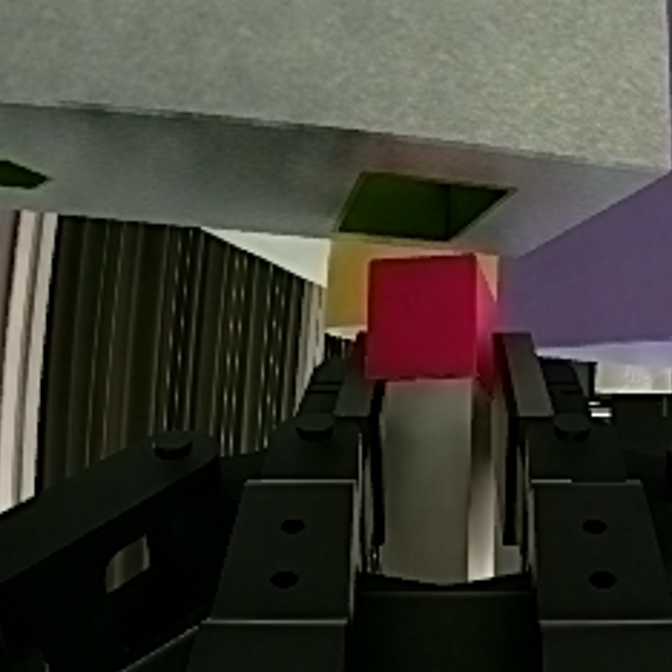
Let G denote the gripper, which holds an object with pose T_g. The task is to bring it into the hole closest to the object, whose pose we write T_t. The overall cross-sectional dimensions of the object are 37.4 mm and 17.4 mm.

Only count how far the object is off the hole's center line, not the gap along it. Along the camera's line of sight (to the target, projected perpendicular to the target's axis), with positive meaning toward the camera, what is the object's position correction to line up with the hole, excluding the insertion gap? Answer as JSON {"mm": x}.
{"mm": 10.9}

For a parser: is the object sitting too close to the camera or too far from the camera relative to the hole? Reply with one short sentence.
It is too far from the camera.

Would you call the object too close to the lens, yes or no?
No

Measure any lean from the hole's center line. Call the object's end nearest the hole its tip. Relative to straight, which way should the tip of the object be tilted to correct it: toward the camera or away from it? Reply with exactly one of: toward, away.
toward

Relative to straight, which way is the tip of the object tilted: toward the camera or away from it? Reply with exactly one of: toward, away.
away

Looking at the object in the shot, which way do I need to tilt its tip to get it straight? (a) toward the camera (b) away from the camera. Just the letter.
a

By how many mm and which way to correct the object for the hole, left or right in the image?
5.6 mm left

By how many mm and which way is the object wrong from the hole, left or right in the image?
5.6 mm right

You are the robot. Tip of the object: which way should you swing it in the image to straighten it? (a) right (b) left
a
